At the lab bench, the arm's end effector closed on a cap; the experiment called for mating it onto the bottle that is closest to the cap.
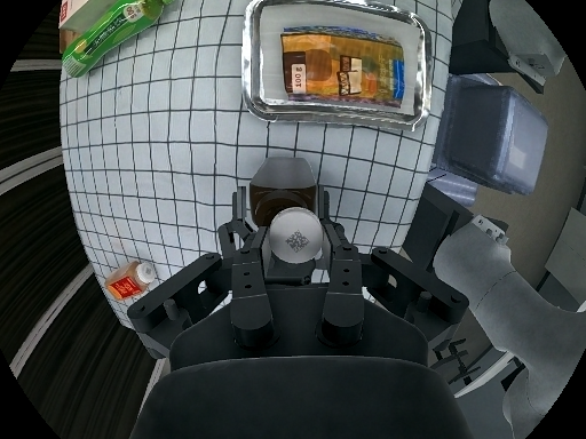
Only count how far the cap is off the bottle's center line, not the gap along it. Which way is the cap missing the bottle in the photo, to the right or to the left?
It's missing it to the right.
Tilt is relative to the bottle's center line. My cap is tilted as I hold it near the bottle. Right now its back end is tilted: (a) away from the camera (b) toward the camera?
b
